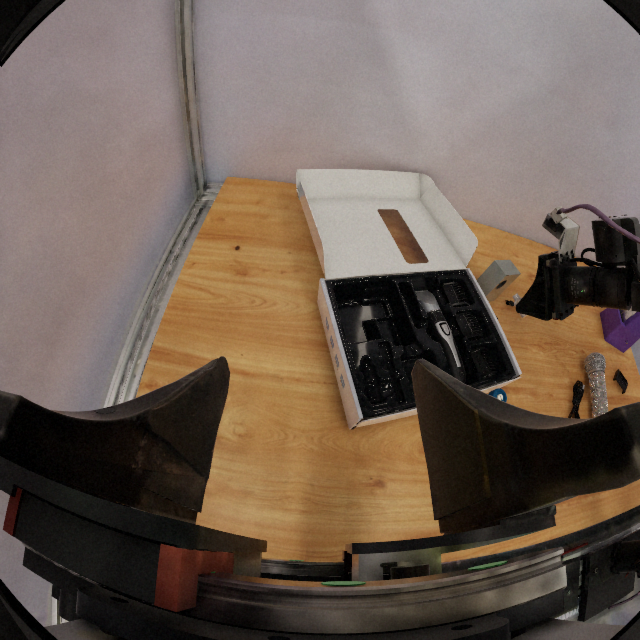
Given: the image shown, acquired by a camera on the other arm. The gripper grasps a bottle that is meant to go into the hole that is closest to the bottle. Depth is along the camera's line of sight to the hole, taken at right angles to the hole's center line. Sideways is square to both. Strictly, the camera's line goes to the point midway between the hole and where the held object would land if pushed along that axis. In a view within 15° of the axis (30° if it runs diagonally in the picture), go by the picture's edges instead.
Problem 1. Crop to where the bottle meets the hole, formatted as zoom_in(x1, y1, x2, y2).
zoom_in(460, 250, 560, 350)
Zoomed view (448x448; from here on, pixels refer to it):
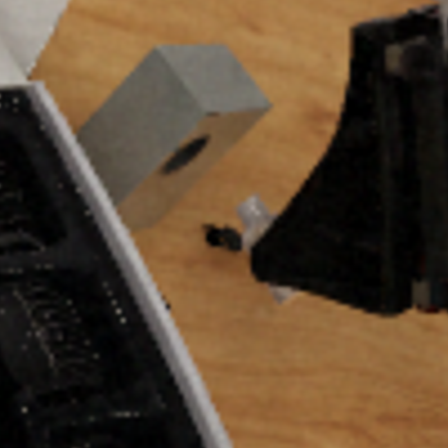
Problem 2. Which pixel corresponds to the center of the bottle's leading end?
(246, 201)
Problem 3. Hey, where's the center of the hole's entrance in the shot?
(184, 155)
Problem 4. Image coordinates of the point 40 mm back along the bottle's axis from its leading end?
(296, 289)
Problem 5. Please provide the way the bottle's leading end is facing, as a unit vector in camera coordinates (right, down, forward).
[-0.37, -0.86, 0.34]
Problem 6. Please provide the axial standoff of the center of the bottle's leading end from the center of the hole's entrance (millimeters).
31.7 mm
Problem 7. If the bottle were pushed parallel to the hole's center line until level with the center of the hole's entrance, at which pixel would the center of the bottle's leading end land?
(201, 138)
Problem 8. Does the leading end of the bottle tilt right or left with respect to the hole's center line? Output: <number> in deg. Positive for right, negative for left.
5
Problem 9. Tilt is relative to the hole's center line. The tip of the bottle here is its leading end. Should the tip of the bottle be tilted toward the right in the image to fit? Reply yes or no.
no
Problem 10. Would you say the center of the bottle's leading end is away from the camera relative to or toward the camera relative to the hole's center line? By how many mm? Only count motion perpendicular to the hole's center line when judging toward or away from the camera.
Can't tell exactly from this view: probably between 26.0 mm toward and 4.0 mm away. A closer look or another angle would help.
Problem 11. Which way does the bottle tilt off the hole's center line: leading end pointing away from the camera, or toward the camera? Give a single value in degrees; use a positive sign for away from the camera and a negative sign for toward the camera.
-4
